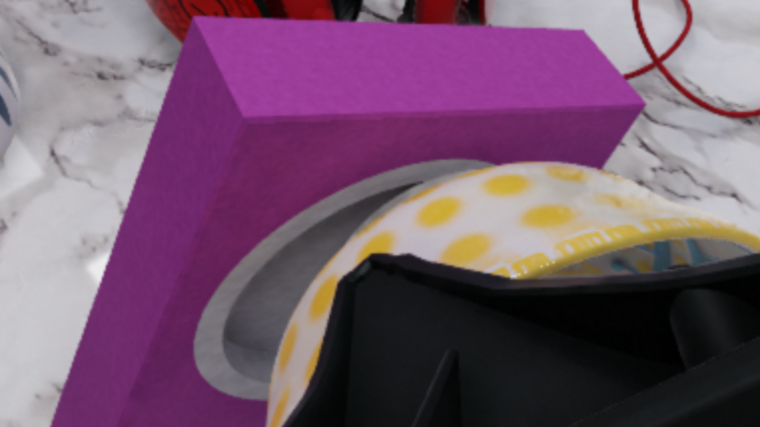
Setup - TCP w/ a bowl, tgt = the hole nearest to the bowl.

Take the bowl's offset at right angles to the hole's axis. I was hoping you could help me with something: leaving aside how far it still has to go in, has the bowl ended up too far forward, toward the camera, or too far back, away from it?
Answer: forward
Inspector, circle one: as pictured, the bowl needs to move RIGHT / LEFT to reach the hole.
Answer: Left
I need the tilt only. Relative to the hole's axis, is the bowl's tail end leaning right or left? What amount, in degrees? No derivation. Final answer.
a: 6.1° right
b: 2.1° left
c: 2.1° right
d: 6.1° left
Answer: b
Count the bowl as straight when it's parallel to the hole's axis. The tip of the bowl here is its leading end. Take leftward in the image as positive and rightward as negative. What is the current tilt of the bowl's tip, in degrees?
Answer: -2.1°
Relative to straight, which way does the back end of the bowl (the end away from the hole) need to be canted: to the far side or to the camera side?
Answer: Far side
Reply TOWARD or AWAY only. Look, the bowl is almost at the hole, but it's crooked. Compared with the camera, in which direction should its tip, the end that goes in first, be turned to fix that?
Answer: TOWARD
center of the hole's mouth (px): [372, 288]
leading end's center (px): [435, 250]
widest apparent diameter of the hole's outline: 316 px
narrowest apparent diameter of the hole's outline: 150 px
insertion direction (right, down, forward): [-0.46, -0.66, 0.59]
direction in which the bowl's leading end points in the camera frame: [-0.41, -0.62, 0.67]
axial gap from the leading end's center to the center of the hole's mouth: 5.3 mm
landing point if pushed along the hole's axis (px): [425, 233]
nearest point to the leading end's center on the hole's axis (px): [381, 305]
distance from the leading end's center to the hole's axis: 20.7 mm
